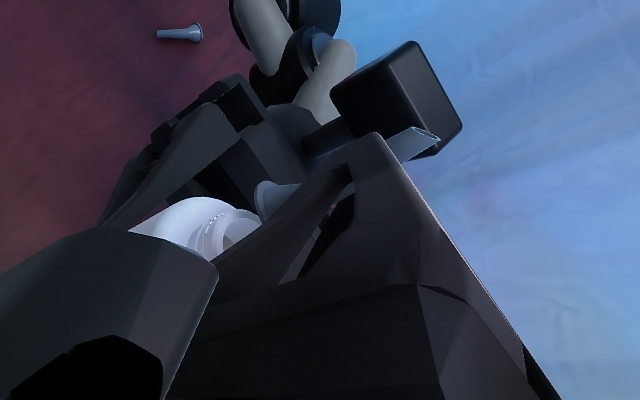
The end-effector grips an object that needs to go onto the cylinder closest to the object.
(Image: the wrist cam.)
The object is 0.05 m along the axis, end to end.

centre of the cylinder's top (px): [249, 249]
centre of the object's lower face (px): [279, 216]
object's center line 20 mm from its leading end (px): [336, 184]
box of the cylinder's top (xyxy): [213, 208, 281, 292]
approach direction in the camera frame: [-0.74, 0.33, 0.58]
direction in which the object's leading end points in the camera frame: [-0.81, 0.46, 0.36]
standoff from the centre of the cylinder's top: 8.5 mm
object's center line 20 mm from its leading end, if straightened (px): [332, 193]
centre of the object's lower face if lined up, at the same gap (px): [269, 241]
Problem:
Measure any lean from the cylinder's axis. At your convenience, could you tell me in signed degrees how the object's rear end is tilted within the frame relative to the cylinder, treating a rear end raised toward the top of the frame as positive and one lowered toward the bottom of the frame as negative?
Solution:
+6°
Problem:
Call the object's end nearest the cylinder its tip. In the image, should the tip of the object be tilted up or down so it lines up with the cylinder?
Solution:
up
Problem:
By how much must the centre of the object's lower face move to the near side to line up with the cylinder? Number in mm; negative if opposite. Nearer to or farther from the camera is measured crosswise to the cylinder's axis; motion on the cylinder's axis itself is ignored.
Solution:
7.9
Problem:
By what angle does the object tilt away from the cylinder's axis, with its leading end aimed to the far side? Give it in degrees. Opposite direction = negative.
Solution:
-14
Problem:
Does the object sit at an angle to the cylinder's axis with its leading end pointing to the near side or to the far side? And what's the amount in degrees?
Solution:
14° to the near side
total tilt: 15°
